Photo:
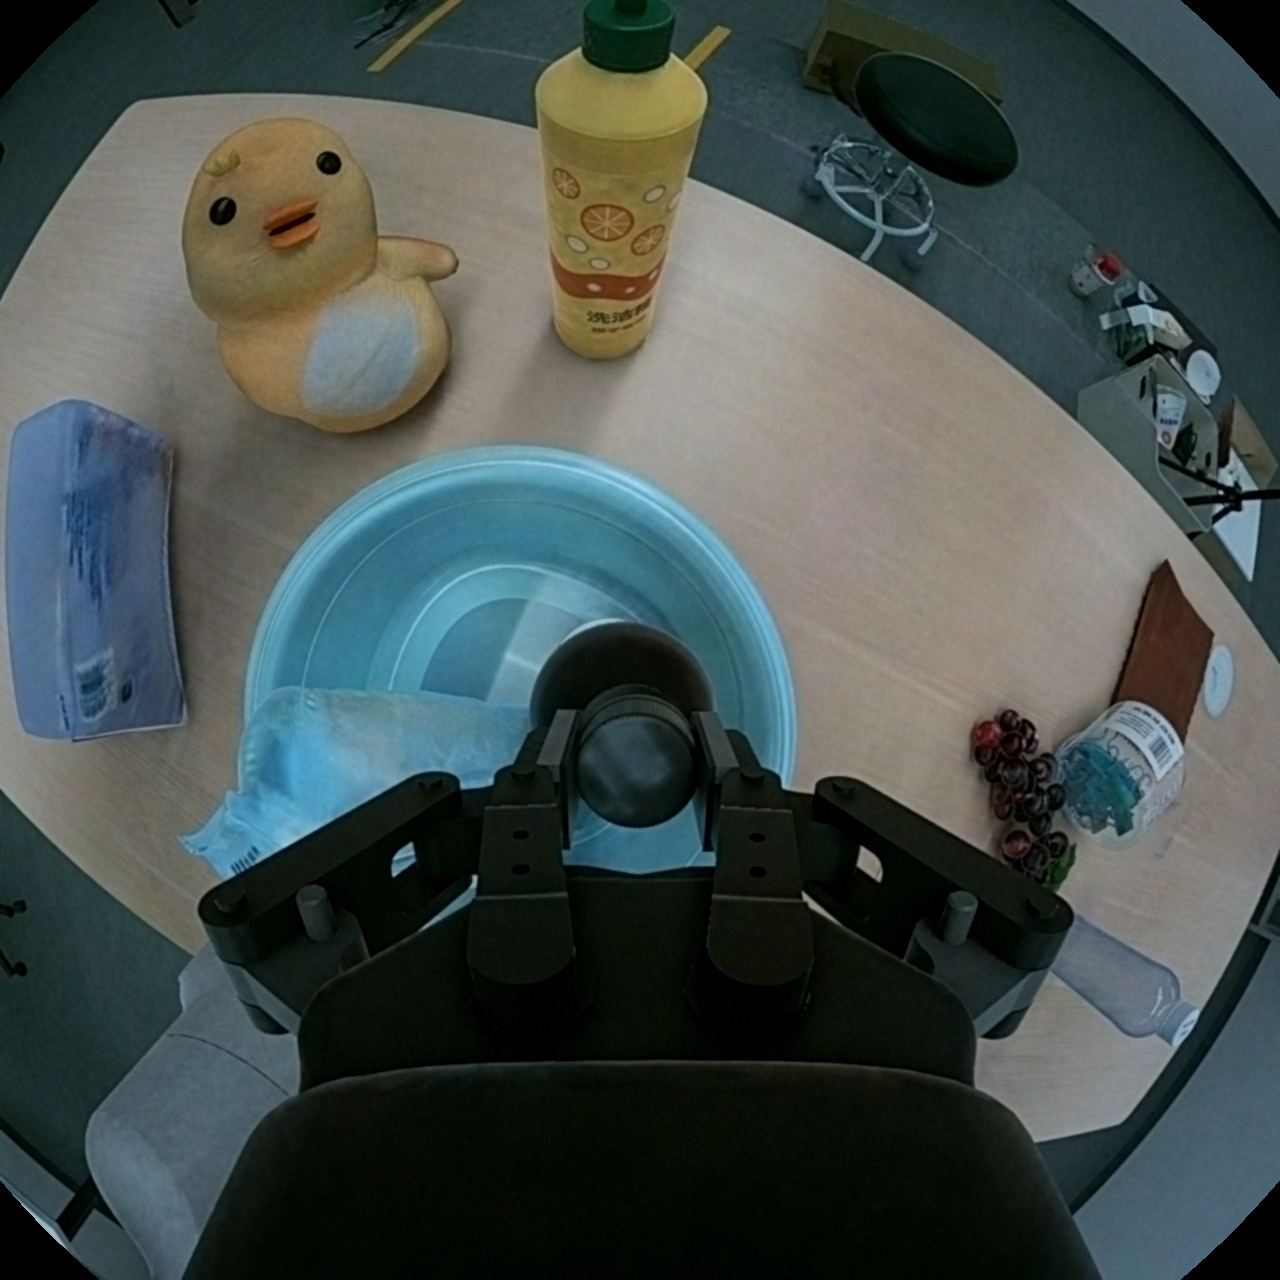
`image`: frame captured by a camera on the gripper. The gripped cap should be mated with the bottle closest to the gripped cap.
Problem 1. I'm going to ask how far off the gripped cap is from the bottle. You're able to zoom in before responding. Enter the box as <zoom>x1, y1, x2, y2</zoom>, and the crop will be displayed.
<zoom>540, 640, 720, 820</zoom>
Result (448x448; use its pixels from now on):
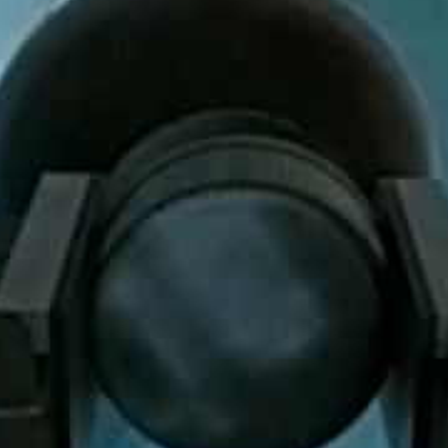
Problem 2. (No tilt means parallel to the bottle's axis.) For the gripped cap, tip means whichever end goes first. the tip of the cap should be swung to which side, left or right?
left
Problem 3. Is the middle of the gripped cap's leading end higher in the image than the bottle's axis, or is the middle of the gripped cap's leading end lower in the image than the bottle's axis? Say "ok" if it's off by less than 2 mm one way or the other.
ok
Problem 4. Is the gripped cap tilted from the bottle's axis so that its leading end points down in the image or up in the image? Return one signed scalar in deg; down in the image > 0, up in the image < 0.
-5
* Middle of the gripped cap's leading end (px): (241, 275)
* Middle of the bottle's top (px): (229, 251)
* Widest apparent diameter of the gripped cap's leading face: 289 px
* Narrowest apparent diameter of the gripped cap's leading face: 270 px
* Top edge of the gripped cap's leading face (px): (241, 135)
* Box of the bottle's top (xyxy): [88, 112, 367, 383]
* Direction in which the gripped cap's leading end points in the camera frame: [0.00, -0.14, 0.99]
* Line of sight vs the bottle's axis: 14°
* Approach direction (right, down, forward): [-0.09, -0.06, 0.99]
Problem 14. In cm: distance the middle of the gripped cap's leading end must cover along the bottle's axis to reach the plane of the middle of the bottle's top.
Unclear when looking along the axis: probably 0.00 to 1.50 cm. A side view would help.
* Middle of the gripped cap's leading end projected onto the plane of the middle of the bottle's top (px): (233, 251)
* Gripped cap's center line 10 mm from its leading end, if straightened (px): (250, 299)
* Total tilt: 7°
